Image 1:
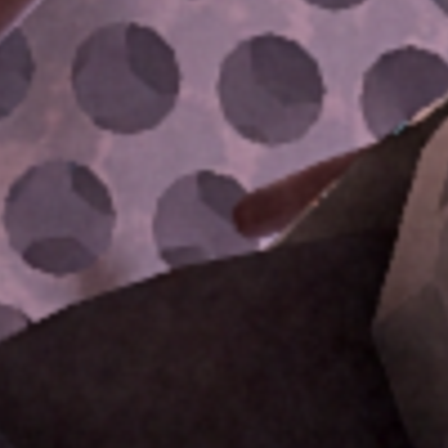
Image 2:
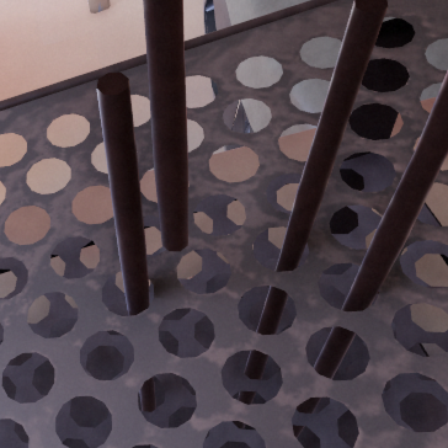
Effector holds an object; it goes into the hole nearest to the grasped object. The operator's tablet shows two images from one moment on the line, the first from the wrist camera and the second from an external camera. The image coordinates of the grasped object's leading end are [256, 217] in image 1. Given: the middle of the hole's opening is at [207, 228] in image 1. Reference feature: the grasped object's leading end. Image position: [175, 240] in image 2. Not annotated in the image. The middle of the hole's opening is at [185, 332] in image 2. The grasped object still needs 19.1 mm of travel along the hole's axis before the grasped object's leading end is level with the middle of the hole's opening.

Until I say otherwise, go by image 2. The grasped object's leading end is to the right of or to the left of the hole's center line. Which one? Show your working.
Leading end at [175, 240], hole at [185, 332]
Gap along the axis ≈ 19.1 mm
Pushed straight in, it lands at [178, 315]
Its miss has a component of 6.4 px left
Scale that way ≈ 7.03 px/mm
Offset = 6.4 / 7.03 = 0.9 mm
Answer: Left

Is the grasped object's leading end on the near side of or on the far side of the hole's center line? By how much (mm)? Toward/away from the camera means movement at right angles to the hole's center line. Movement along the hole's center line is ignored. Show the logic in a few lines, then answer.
Image 2: leading end at [175, 240], hole at [185, 332]
Image 1: leading end at [256, 217], hole at [207, 228]
Let g be the gap along the axis, d the offset away from image 2's camera, and s the offset to the right in image 2
s ≈ -0.9 mm
In image 2 it looks 11.2 mm out along the axis: 0.45 g + 0.89 d + 0.01 s = 11.2
In image 1 it looks 3.2 mm out along the axis: 0.31 g - 0.94 d + 0.14 s = 3.2
Solving: g = 19.3 mm, d = 2.8 mm
Answer: 2.8 mm to the far side

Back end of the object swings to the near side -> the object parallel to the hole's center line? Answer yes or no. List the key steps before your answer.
Leading end at [175, 240]
20 mm back along its center line: [170, 127]
If it were straight, that would be at [169, 122]
The difference has a component of 4.9 px to the near side
At about 7.68 px/mm, that's 4.9 / 7.68 = 0.6 mm
Its back end leans asin(0.6 / 20) = 2° that way, so its leading end points to the far side
Answer: No

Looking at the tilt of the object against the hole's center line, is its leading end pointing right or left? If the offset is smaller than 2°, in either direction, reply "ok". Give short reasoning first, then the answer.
Leading end at [175, 240]
20 mm back along its center line: [170, 127]
If it were straight, that would be at [169, 122]
The difference has a component of 1.3 px right
At about 10.63 px/mm, that's 1.3 / 10.63 = 0.1 mm
Its back end leans asin(0.1 / 20) = 0° that way
Answer: ok
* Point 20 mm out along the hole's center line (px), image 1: [297, 192]
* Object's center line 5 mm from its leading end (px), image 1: [282, 207]
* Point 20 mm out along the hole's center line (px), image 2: [183, 256]
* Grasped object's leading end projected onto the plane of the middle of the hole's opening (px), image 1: [172, 250]

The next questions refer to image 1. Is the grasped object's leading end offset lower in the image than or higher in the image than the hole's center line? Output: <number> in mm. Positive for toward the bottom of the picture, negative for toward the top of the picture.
0.5
